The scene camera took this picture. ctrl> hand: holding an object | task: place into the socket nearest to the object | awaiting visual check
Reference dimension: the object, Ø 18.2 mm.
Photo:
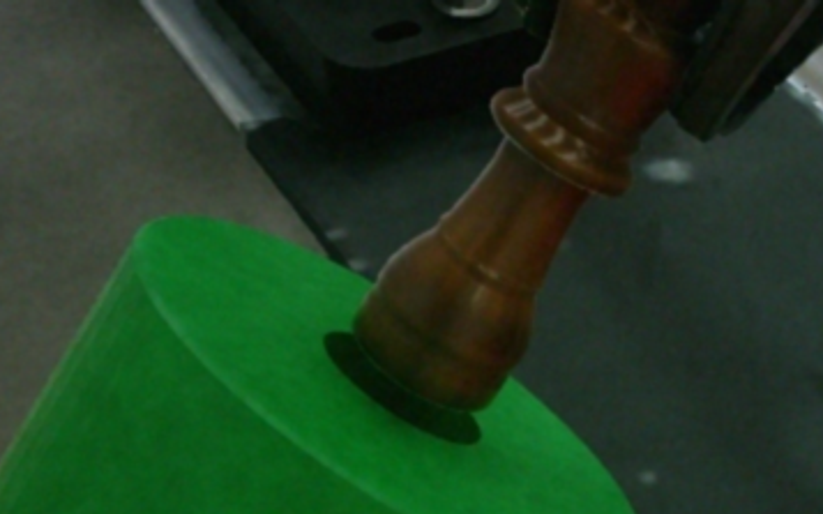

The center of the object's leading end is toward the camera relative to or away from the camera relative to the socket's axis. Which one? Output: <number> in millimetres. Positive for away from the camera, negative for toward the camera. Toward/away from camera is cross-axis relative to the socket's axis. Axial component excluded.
-5.4

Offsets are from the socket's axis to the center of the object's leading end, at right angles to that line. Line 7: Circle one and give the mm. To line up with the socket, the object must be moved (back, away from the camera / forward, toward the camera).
Back, away from the camera, 5.4 mm

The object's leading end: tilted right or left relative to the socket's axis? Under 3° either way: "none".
none

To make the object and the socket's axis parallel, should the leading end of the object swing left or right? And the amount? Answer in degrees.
left, 1°

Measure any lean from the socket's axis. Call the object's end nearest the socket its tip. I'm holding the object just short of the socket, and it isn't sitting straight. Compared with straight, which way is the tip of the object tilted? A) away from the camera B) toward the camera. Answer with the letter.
A

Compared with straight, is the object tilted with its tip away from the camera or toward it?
It's tilted with its tip away from the camera.
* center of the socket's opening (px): (403, 387)
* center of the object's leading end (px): (420, 362)
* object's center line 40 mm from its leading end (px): (617, 58)
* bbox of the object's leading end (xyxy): [349, 312, 490, 415]
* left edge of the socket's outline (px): (325, 334)
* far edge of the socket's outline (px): (417, 365)
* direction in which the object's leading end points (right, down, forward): [-0.52, 0.76, 0.39]
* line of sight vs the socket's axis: 73°
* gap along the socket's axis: 5.1 mm
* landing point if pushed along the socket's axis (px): (396, 398)
